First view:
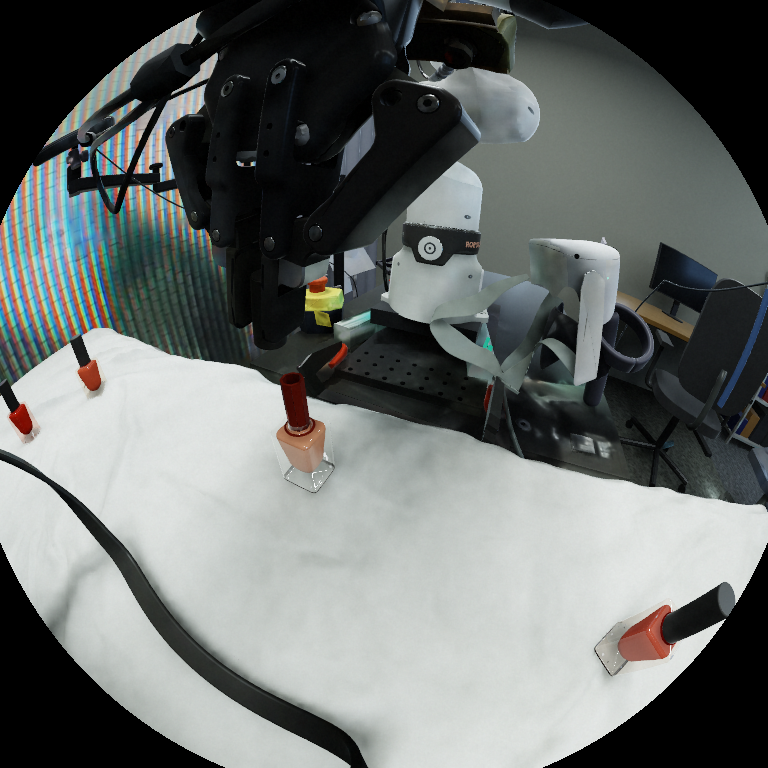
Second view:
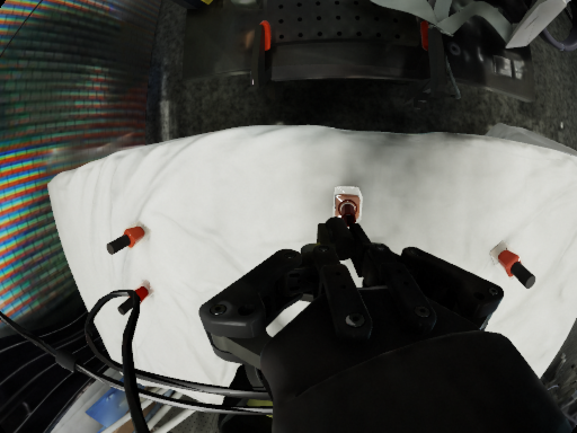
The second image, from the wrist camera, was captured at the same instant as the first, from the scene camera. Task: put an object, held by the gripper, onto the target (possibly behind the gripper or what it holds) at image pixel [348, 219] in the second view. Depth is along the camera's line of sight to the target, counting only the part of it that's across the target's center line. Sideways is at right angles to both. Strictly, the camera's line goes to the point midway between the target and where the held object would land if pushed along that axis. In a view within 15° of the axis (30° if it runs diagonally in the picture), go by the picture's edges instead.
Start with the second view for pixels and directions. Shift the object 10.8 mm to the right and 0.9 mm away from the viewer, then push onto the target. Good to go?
Not yet. Swing the object's back end 11° to the left and 4° toward the viewer, pivoting on its leading end. Then make that move, and push it straight on.
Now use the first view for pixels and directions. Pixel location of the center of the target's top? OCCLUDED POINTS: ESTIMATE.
(291, 378)
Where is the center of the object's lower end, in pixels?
(270, 340)
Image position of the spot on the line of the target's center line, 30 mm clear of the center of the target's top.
(284, 323)
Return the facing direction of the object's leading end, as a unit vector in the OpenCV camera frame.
[-0.20, 0.72, 0.66]
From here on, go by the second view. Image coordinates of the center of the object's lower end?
(334, 226)
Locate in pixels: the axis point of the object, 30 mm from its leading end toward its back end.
(342, 245)
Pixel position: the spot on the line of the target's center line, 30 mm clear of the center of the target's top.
(349, 233)
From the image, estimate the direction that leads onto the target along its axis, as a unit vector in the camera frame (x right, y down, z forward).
[0.20, -0.30, 0.93]
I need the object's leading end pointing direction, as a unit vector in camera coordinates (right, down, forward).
[0.01, -0.36, 0.93]
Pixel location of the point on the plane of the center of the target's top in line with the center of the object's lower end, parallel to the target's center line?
(335, 218)
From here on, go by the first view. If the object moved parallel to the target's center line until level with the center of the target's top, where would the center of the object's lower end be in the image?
(276, 373)
